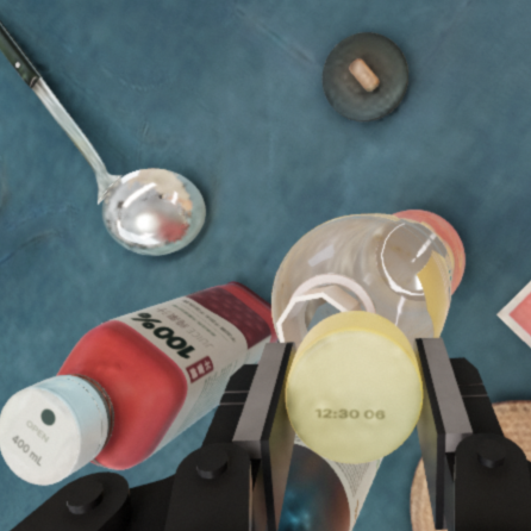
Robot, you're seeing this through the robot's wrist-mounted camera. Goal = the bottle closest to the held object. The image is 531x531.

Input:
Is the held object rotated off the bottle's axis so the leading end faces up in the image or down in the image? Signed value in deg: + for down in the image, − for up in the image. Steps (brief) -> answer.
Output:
Leading end at (355, 370)
10 mm back along its center line: (354, 385)
If it were straight, that would be at (344, 384)
The difference has a component of 0.9 px down in the image
At about 4.35 px/mm, that's 0.9 / 4.35 = 0.2 mm
Its tail end leans asin(0.2 / 10) = 1° that way, so its leading end points up in the image
=> -1
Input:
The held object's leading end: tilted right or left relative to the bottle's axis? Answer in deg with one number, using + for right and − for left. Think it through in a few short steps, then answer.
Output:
Leading end at (355, 370)
10 mm back along its center line: (354, 385)
If it were straight, that would be at (344, 384)
The difference has a component of 10.3 px right
At about 4.24 px/mm, that's 10.3 / 4.24 = 2.4 mm
Its tail end leans asin(2.4 / 10) = 14° that way, so its leading end points left
=> -14
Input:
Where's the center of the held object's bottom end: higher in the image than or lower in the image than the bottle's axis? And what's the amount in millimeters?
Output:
lower, 2.1 mm
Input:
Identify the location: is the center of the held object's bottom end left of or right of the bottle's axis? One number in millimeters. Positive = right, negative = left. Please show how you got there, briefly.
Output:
Leading end at (355, 370), bottle at (315, 333)
Gap along the axis ≈ 24.2 mm
Pushed straight on, it lands at (376, 344)
Its miss has a component of 61.2 px right
Scale that way ≈ 3.27 px/mm
Offset = 61.2 / 3.27 = 18.7 mm
=> 18.7
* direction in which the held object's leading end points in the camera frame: [-0.03, -0.03, 1.00]
